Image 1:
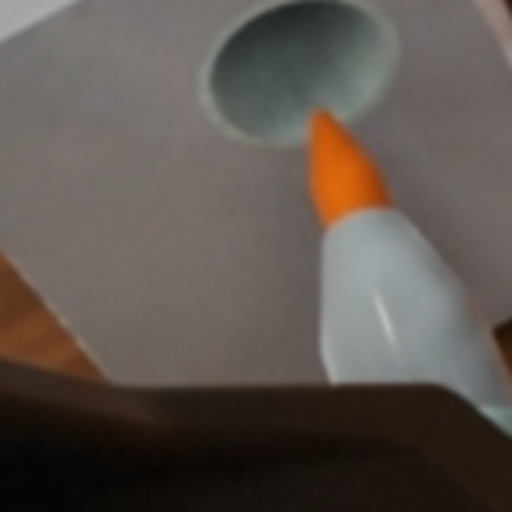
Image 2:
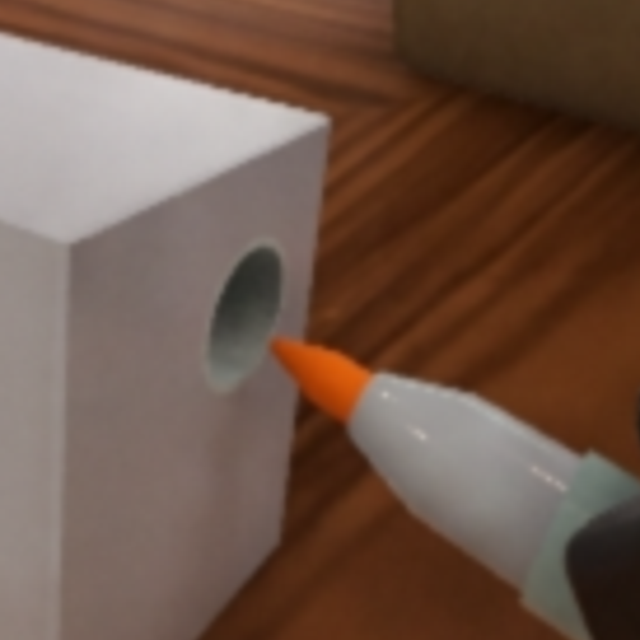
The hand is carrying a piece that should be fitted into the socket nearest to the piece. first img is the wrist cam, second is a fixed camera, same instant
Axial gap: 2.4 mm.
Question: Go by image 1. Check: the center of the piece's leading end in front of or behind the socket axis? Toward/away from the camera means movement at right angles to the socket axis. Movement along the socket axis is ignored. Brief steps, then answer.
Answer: Image 1: leading end at (318, 110), socket at (299, 70)
Image 2: leading end at (270, 341), socket at (247, 315)
Let g be the gap along the axis, d the offset away from image 1's camera, and s the offset to the right in image 1
s ≈ 0.2 mm
In image 1 it looks 2.8 mm out along the axis: 0.71 g + 0.7 d = 2.8
In image 2 it looks 1.3 mm across the axis (down is positive): 0.92 d - 0.39 s = 1.3
Solving: g = 2.5 mm, d = 1.5 mm
Answer: Behind

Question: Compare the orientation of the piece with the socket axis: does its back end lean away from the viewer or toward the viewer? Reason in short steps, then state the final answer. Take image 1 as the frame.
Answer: Leading end at (318, 110)
10 mm back along its center line: (366, 240)
If it were straight, that would be at (361, 221)
The difference has a component of 23.1 px away from the viewer
At about 10.84 px/mm, that's 23.1 / 10.84 = 2.1 mm
Its back end leans asin(2.1 / 10) = 12° that way, so its leading end points toward the viewer
Answer: Away
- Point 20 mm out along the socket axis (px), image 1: (388, 297)
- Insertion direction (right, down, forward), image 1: [-0.26, -0.57, 0.78]
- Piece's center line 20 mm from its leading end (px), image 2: (483, 479)
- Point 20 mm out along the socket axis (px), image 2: (476, 399)
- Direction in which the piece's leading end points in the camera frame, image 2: [-0.80, -0.45, 0.39]
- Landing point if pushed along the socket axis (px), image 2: (245, 331)
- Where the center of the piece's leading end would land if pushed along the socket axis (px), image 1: (308, 84)
